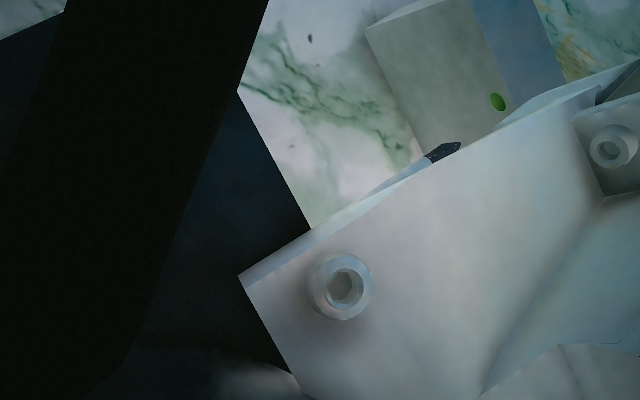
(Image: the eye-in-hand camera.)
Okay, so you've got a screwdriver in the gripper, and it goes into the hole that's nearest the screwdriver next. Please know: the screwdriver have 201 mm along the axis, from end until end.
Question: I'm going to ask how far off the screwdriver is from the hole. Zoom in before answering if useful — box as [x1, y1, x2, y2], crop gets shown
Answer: [390, 50, 540, 200]
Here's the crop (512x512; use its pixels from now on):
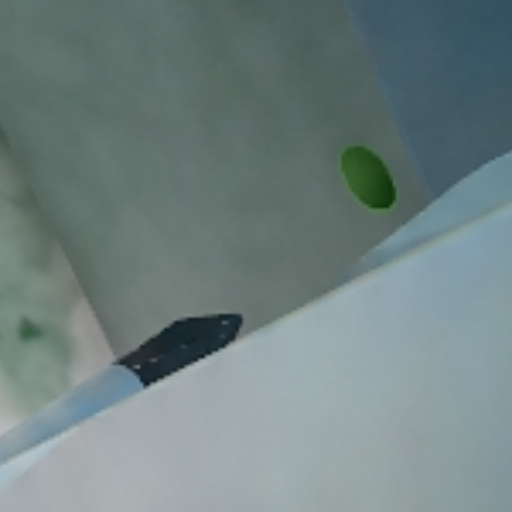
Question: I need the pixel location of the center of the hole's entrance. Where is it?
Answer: (367, 178)
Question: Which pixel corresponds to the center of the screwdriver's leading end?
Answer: (239, 318)
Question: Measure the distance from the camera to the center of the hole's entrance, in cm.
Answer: 21.1 cm
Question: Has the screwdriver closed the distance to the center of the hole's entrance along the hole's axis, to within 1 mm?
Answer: no
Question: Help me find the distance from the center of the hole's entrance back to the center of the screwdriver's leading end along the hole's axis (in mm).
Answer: 19.6 mm
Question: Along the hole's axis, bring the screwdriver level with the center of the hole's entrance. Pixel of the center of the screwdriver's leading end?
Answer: (395, 211)
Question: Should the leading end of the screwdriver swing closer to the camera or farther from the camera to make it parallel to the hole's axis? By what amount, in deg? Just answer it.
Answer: closer, 10 degrees
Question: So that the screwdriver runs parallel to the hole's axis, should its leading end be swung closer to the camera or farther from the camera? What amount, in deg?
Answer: closer, 10 degrees
